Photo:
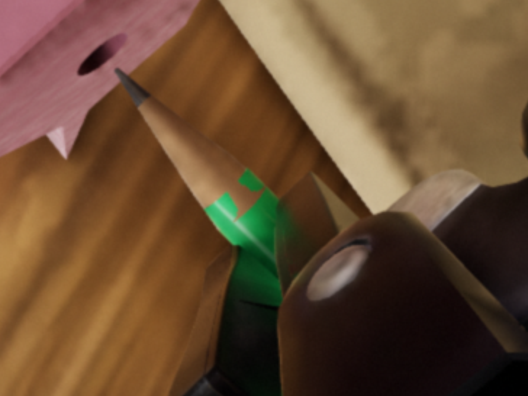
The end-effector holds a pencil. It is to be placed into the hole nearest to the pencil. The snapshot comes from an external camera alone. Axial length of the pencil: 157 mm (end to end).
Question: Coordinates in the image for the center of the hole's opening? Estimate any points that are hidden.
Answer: (102, 54)

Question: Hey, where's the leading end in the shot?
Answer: (115, 68)

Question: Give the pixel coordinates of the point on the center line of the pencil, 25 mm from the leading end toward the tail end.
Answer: (243, 206)

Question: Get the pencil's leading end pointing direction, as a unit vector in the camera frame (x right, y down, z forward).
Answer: [-0.68, -0.73, -0.02]

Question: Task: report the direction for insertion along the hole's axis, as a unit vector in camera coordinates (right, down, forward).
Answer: [-0.66, -0.75, 0.05]

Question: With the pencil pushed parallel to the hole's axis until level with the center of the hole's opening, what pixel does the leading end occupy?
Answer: (105, 56)

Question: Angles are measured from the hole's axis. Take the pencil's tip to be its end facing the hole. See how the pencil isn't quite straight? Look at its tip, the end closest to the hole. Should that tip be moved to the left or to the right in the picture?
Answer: Right

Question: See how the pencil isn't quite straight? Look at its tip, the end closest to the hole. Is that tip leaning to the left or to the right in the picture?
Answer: Left

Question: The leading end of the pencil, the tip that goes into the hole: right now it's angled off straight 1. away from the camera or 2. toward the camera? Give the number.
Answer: 2

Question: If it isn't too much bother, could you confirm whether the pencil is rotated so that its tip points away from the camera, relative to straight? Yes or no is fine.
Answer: No

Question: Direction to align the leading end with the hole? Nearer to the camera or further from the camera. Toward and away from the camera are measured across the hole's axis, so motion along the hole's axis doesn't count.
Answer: nearer
